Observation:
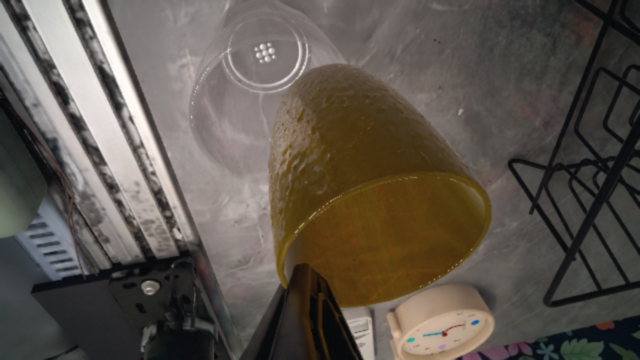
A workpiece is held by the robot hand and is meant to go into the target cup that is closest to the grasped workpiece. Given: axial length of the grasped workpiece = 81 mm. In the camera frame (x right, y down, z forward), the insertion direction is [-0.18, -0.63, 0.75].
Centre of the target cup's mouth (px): [279, 120]
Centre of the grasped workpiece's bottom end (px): [329, 109]
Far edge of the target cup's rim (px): [300, 178]
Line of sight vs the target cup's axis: 31.9°
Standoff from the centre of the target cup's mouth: 6.9 mm
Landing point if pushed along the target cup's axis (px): [326, 102]
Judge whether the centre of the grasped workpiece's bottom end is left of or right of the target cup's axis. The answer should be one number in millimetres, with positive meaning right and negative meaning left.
24.4
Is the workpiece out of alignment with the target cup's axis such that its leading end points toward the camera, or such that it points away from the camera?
Toward
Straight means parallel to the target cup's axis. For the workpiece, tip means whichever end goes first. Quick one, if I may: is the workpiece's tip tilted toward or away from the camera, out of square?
Toward
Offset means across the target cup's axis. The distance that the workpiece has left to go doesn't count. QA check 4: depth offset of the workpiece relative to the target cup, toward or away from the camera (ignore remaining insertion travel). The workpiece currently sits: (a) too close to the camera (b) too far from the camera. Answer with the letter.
a
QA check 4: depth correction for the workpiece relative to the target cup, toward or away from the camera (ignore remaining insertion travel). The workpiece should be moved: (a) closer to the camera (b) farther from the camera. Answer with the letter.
b
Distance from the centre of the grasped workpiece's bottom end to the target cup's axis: 24.5 mm
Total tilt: 5.9°
